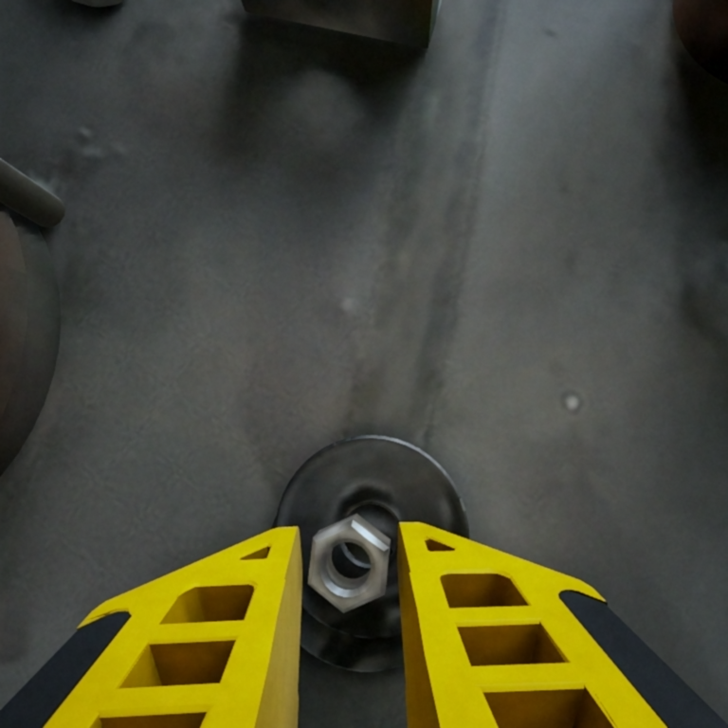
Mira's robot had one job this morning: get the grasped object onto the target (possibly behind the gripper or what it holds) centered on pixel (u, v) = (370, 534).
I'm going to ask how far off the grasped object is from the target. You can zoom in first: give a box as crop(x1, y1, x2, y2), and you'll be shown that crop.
crop(130, 288, 570, 728)
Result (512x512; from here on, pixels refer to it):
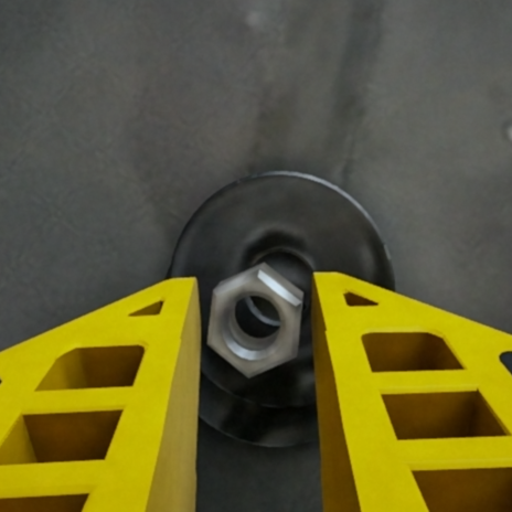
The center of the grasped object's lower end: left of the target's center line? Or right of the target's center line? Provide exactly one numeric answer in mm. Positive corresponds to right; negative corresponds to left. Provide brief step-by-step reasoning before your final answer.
Leading end at x=259, y=312, target at x=280, y=286
Gap along the axis ≈ 5.2 mm
Pushed straight on, it lands at x=261, y=304
Its miss has a component of 18.4 px left
Scale that way ≈ 5.23 px/mm
Offset = 18.4 / 5.23 = 3.5 mm
=> -3.5
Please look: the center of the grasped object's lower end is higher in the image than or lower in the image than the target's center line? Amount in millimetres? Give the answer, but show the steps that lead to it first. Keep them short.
Leading end at x=259, y=312, target at x=280, y=286
Gap along the axis ≈ 5.2 mm
Pushed straight on, it lands at x=261, y=304
Its miss has a component of 18.1 px down in the image
Scale that way ≈ 5.47 px/mm
Offset = 18.1 / 5.47 = 3.3 mm
=> Lower, 3.3 mm
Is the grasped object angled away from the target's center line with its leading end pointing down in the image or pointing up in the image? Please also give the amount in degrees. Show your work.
Leading end at x=259, y=312
10 mm back along its center line: x=251, y=329
If it were straight, that would be at x=253, y=329
The difference has a component of 0.1 px down in the image
At about 6.46 px/mm, that's 0.1 / 6.46 = 0.0 mm
Its rear end leans asin(0.0 / 10) = 0° that way
=> 0°
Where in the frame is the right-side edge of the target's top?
x=396, y=288
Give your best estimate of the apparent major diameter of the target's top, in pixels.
239 px
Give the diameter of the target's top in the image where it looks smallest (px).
227 px
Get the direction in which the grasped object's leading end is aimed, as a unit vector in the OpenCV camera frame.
[0.10, 0.13, 0.99]
